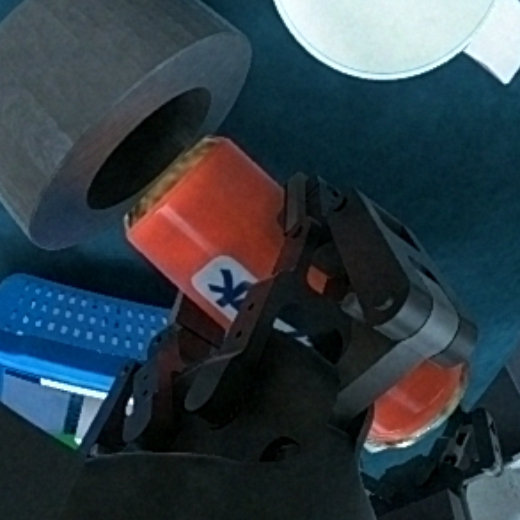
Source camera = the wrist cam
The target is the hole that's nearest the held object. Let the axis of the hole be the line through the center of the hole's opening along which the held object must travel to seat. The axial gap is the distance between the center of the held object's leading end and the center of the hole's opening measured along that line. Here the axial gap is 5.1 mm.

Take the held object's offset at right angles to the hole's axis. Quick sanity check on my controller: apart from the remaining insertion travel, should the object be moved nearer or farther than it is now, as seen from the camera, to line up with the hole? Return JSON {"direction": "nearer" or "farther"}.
{"direction": "nearer"}
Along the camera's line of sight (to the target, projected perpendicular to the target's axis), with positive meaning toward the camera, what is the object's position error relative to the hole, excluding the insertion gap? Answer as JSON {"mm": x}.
{"mm": -19.1}
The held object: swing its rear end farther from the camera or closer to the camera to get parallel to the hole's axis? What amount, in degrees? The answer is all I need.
Closer, 13.0°
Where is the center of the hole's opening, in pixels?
[152, 151]
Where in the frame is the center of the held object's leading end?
[165, 177]
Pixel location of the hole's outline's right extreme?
[210, 93]
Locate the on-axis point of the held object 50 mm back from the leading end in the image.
[259, 264]
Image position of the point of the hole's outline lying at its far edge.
[167, 167]
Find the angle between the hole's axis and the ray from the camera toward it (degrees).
72.4°
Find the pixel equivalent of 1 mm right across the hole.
2.8
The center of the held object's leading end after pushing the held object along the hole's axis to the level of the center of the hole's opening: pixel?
[156, 168]
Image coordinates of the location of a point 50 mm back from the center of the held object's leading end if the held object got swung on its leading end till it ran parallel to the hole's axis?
[261, 266]
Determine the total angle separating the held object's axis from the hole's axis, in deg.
13.0°
